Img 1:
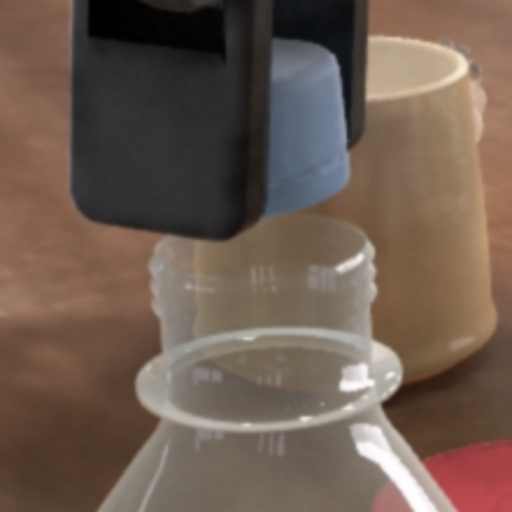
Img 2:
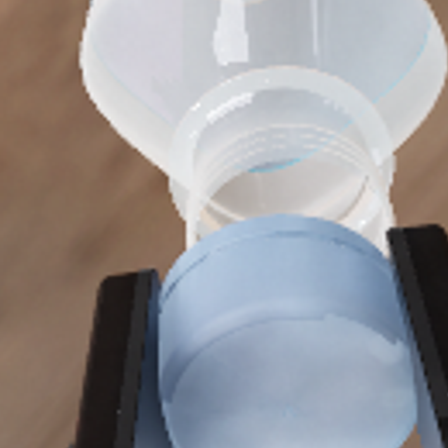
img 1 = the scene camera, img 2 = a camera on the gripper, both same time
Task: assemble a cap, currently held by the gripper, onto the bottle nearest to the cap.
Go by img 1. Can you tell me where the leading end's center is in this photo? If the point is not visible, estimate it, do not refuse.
[221, 190]
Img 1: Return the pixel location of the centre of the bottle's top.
[261, 248]
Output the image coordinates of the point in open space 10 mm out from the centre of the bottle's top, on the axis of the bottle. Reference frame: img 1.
[256, 168]
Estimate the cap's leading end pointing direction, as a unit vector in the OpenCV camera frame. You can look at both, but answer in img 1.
[0.07, 0.95, 0.29]
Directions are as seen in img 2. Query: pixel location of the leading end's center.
[279, 310]
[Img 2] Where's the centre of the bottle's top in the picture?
[291, 239]
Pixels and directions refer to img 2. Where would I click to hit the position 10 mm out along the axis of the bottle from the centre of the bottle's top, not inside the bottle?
[299, 290]
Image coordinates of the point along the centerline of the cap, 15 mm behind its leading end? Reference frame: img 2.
[290, 404]
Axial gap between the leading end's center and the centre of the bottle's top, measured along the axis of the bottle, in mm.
6.0 mm
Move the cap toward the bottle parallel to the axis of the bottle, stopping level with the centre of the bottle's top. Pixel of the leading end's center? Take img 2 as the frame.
[275, 279]
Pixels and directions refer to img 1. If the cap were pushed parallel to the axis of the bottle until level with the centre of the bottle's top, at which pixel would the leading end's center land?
[225, 238]
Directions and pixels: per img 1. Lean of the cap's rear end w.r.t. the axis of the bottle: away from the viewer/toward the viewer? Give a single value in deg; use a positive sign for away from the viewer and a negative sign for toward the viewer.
+1
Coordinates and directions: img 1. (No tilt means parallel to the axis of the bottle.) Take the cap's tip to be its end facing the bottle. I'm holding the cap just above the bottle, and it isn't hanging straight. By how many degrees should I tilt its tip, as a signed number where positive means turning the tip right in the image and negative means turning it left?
-2°
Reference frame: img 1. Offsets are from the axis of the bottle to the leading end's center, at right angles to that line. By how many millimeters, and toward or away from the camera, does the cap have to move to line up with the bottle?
5.1 mm toward the camera.
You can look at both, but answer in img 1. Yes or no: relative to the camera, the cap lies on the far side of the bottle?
Yes
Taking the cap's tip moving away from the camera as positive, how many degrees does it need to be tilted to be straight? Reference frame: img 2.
2°
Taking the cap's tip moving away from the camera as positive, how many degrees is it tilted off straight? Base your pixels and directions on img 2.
-2°
